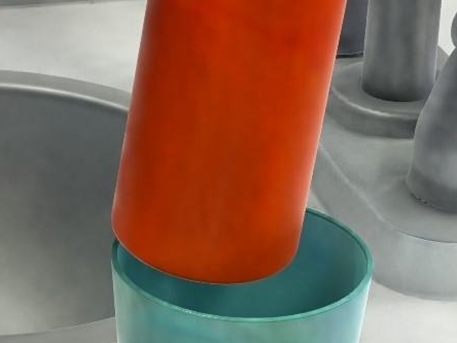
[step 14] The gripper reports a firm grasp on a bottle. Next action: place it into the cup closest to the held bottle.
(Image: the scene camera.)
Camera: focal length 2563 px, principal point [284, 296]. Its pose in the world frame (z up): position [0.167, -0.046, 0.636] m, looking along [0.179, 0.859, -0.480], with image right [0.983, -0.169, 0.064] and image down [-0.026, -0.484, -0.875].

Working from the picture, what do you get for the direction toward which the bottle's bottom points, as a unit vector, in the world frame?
[-0.09, 0.08, -0.99]
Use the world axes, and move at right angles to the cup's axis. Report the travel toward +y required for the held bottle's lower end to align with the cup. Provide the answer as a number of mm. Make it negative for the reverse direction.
-3.3
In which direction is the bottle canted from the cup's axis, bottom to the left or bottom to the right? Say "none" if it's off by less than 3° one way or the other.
Left
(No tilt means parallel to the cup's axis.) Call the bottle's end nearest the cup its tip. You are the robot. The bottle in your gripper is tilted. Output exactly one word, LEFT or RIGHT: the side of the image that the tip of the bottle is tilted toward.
LEFT
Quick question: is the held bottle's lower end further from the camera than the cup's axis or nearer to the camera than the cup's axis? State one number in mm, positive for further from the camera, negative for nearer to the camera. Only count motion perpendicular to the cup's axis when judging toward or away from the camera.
2.1
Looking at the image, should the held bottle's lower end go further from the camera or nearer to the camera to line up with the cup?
Nearer
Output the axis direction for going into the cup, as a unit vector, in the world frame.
[0.00, 0.00, -1.00]
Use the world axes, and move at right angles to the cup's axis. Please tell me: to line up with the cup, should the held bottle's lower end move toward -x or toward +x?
+x
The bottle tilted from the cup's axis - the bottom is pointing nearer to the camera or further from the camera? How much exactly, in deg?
Further, 3.8°
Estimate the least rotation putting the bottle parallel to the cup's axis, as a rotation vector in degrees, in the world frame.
[-5, -5, 0]
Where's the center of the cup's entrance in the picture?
[242, 255]
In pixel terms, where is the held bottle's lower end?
[203, 235]
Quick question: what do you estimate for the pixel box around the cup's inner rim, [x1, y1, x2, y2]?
[117, 199, 365, 317]
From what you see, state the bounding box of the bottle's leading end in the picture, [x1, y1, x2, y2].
[110, 185, 296, 287]
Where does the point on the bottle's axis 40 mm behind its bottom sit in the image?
[238, 44]
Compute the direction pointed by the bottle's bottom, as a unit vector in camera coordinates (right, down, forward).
[-0.17, 0.83, 0.53]
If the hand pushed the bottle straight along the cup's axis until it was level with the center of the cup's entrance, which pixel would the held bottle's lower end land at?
[203, 248]
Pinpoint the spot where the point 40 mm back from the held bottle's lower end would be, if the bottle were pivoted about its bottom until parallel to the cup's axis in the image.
[215, 35]
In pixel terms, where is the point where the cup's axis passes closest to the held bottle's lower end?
[243, 242]
